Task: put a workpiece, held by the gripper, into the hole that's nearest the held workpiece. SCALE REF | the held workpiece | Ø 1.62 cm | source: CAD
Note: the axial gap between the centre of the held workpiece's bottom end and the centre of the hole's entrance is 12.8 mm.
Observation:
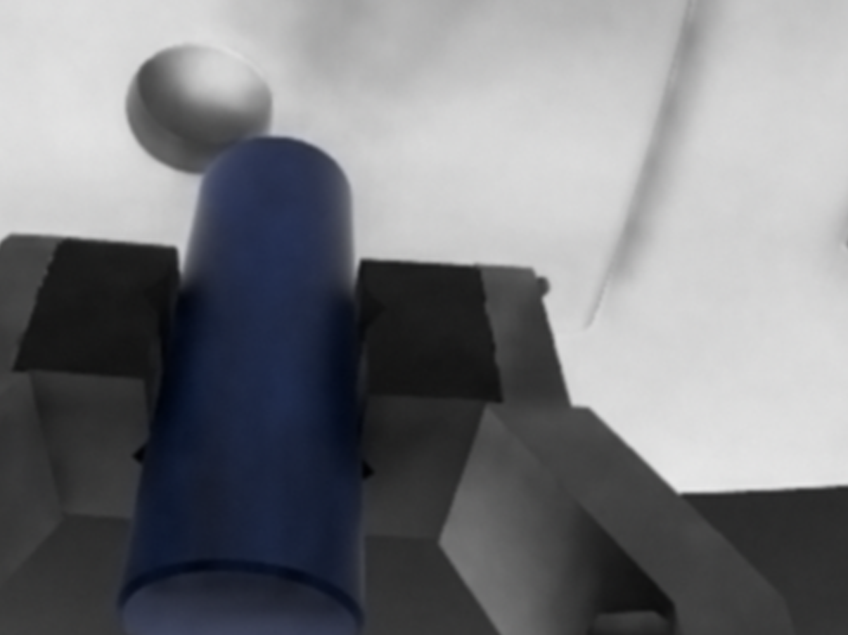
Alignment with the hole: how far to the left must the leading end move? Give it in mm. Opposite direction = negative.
9.7
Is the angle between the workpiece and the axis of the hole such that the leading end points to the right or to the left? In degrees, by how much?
1° right
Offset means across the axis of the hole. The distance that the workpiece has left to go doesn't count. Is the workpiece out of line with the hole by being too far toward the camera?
No
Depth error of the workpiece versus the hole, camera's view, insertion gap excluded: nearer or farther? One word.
farther
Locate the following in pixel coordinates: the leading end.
(275, 200)
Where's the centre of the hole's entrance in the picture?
(199, 111)
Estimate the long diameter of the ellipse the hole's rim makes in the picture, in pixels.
148
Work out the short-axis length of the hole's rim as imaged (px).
128
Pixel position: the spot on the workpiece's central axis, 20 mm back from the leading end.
(264, 330)
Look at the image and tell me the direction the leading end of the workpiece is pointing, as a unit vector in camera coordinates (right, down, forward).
[0.05, -0.62, 0.78]
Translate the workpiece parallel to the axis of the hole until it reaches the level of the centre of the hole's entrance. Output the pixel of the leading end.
(279, 139)
